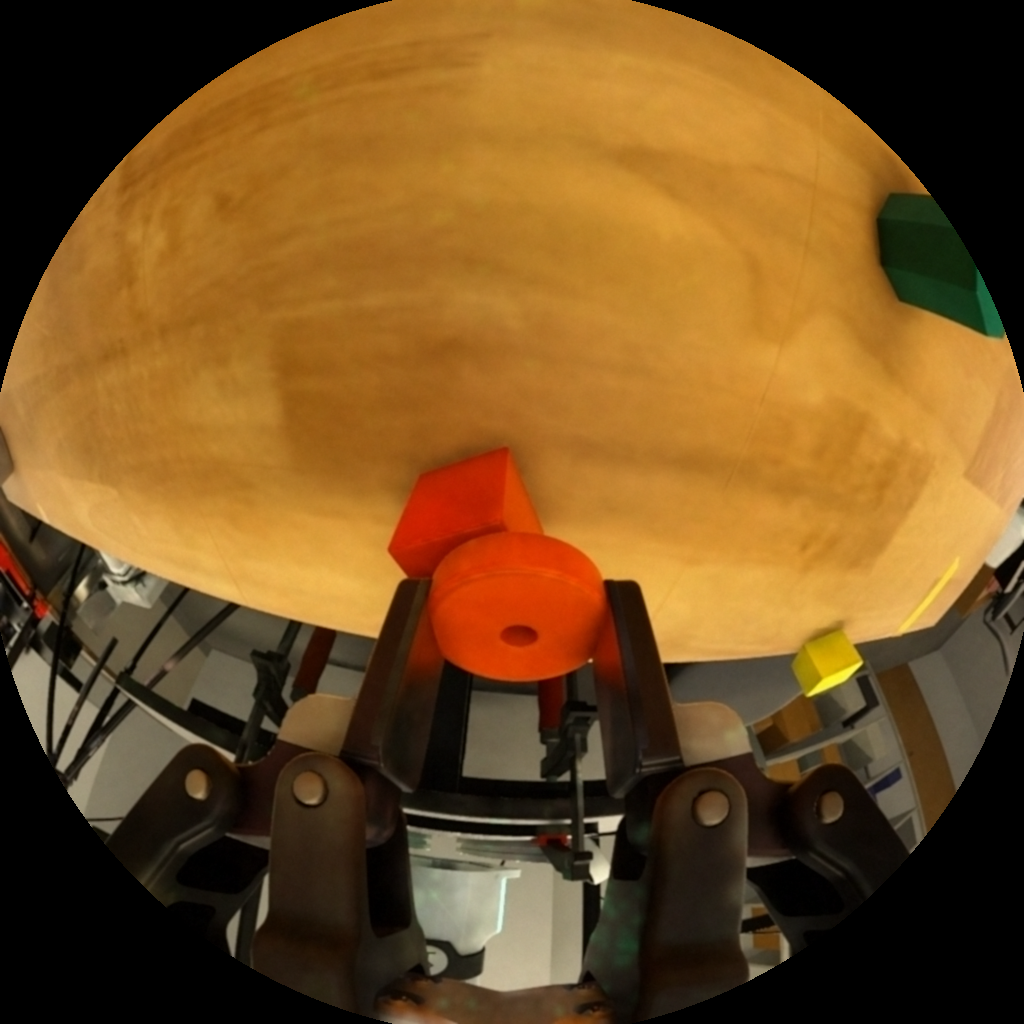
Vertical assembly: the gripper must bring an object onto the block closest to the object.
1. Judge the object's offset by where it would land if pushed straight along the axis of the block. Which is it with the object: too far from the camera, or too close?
Too close to the camera, 4.2 mm.

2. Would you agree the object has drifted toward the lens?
Yes

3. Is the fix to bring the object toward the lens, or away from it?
Away from the lens, 4.2 mm.

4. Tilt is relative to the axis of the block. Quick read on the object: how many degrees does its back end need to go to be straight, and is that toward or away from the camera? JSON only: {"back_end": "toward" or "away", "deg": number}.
{"back_end": "away", "deg": 3}

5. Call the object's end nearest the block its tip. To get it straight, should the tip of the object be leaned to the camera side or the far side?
Lean it 3° to the camera side.

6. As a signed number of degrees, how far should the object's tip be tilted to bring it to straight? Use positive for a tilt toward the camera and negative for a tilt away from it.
+3°

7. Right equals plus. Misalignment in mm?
10.7 mm
